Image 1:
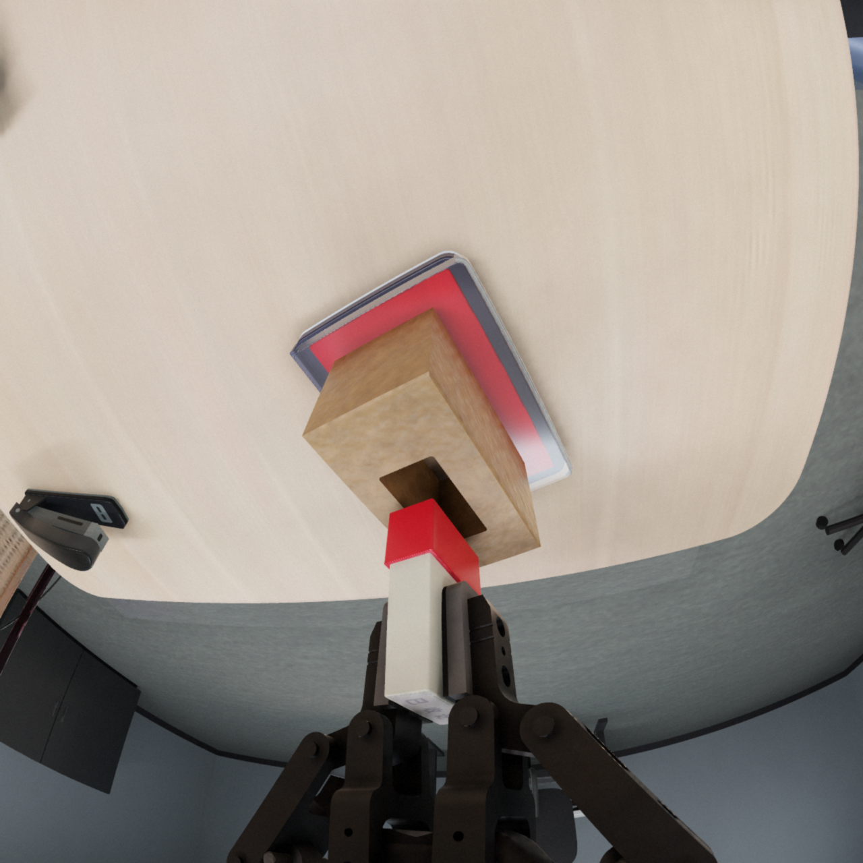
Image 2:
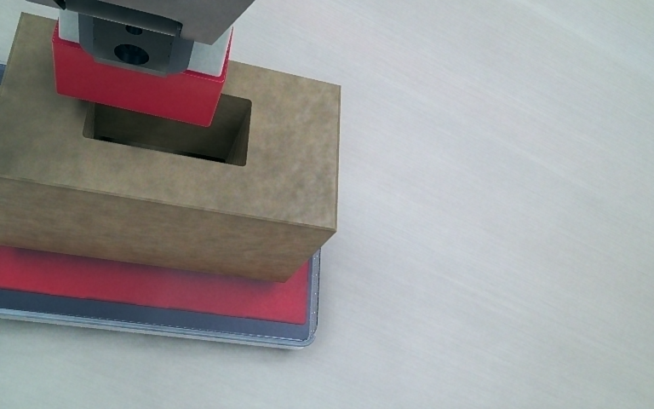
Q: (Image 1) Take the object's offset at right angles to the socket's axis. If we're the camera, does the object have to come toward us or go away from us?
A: toward us
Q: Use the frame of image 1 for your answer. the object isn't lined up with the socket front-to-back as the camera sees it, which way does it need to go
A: forward, toward the camera
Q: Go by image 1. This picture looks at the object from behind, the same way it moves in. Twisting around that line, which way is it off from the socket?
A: Clockwise.
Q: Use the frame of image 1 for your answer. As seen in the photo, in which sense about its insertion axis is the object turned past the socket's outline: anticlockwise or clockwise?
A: clockwise
